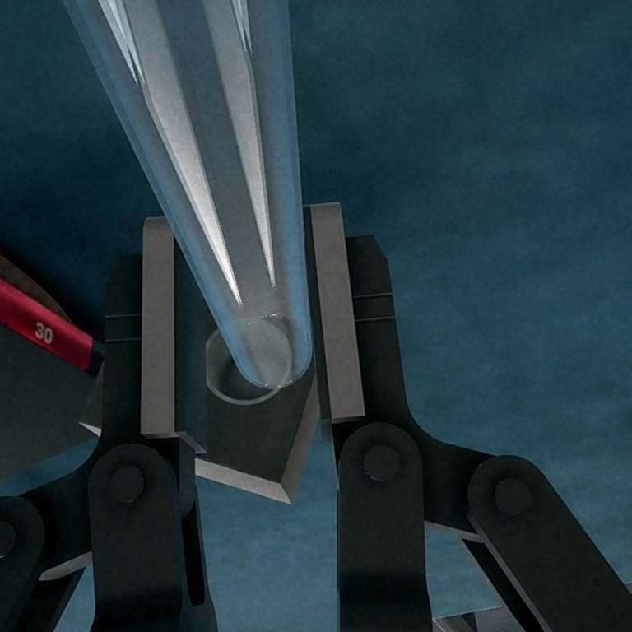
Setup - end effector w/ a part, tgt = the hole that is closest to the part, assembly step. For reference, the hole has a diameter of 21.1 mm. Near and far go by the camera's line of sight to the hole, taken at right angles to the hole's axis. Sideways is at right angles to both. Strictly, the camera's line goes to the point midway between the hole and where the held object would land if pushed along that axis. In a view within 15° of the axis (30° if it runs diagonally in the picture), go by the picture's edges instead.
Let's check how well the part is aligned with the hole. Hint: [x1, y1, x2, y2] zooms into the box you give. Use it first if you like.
[160, 200, 430, 470]
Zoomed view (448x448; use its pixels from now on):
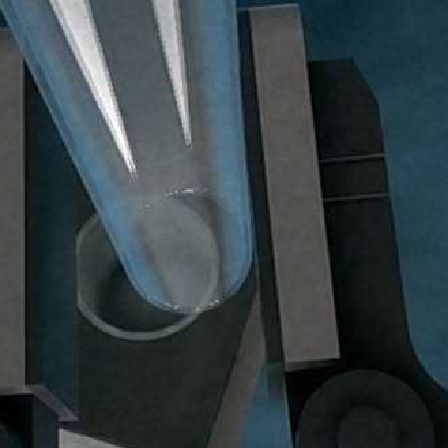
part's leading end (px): [187, 250]
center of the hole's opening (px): [143, 265]
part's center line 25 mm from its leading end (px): [175, 202]
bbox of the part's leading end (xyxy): [123, 189, 252, 314]
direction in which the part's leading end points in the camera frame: [0.01, 0.30, 0.95]
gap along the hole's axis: 1.7 mm
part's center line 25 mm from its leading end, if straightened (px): [170, 192]
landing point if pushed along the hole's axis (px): [189, 254]
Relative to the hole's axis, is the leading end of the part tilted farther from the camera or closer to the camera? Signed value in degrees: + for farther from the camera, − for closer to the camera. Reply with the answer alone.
3.7
